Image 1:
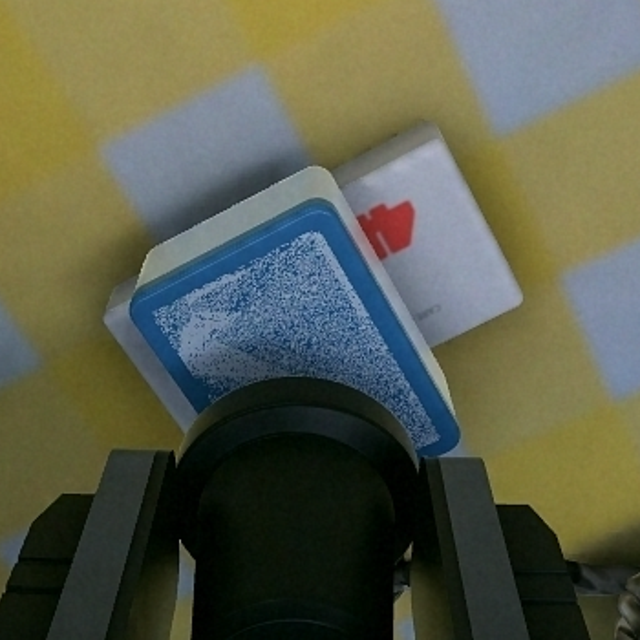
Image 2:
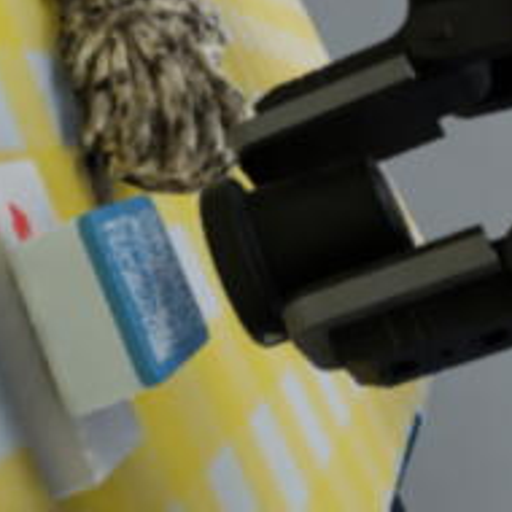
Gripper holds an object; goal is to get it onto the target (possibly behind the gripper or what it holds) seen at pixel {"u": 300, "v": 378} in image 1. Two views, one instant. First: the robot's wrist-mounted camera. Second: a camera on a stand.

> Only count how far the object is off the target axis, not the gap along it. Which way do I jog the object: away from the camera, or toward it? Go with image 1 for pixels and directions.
toward

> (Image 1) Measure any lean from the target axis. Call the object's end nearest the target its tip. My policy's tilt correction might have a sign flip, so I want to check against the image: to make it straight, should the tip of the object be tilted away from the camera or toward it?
The tip should be tilted away from the camera.
